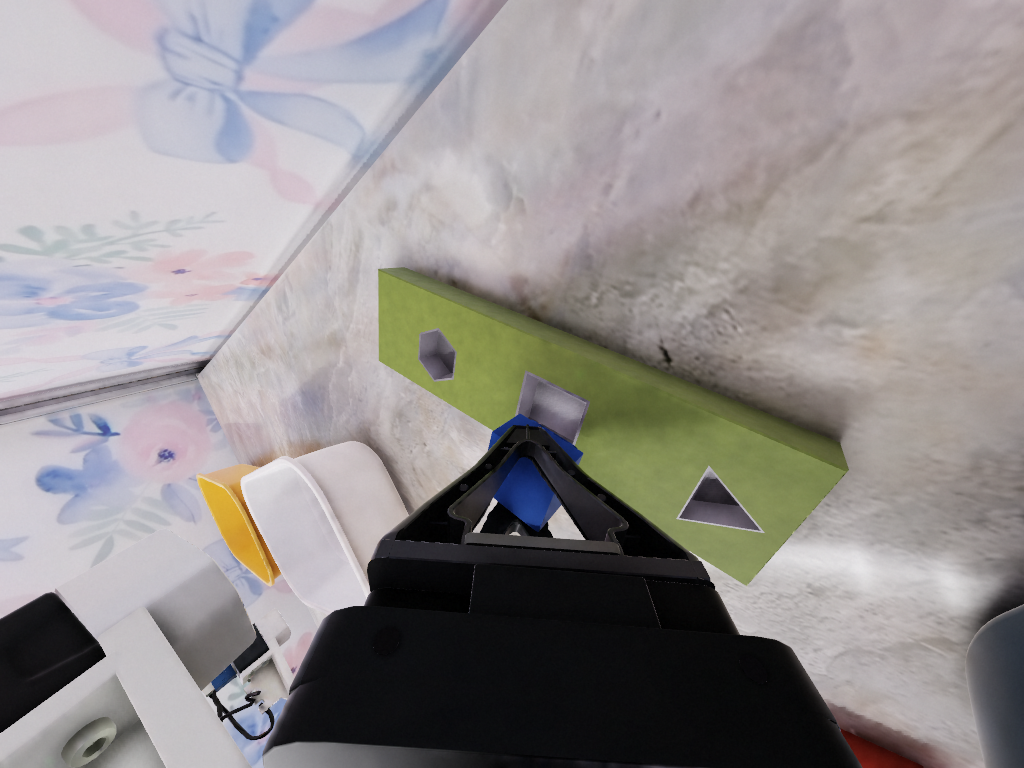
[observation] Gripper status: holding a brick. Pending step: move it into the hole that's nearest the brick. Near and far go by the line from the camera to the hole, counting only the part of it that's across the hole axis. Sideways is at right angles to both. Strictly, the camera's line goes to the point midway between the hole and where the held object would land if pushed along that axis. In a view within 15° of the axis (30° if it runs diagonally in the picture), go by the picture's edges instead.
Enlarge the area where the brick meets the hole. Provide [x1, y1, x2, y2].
[410, 290, 650, 530]
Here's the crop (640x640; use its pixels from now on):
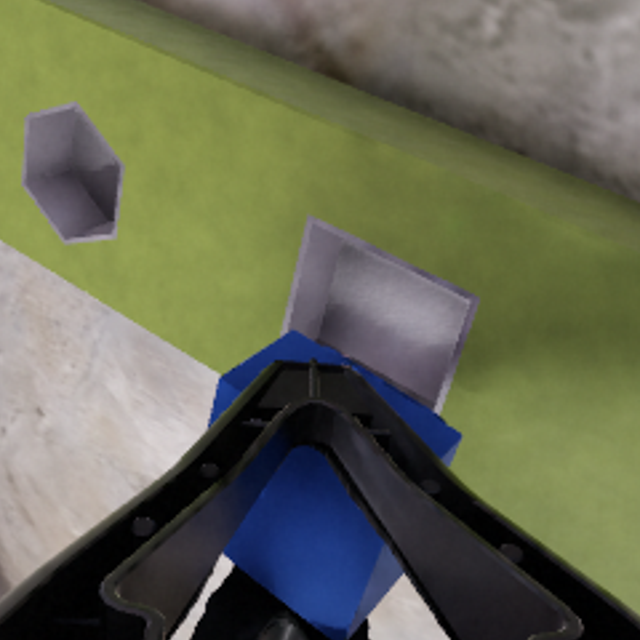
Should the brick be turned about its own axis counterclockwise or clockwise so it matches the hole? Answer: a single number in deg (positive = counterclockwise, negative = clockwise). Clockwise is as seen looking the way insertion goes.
2.6
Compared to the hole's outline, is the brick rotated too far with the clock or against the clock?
with
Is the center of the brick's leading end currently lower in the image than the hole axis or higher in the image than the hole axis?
lower
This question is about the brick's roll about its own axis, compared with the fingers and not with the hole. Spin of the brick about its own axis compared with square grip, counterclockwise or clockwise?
clockwise
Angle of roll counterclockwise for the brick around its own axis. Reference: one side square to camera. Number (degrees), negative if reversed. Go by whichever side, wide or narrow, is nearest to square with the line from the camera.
21.0
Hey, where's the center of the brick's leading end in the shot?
(362, 439)
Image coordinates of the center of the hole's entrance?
(366, 335)
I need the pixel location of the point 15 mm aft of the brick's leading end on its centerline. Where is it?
(313, 484)
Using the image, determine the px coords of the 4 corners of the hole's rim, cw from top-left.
(312, 222), (471, 300), (421, 447), (279, 364)
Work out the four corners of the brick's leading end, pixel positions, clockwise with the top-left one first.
(317, 337), (456, 423), (407, 540), (283, 453)
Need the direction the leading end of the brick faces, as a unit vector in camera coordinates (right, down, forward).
[0.59, -0.31, 0.75]
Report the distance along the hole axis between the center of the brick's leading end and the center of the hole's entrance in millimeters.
17.9 mm
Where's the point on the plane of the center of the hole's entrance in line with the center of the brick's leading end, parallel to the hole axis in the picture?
(412, 394)
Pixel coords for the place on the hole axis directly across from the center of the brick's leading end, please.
(314, 375)
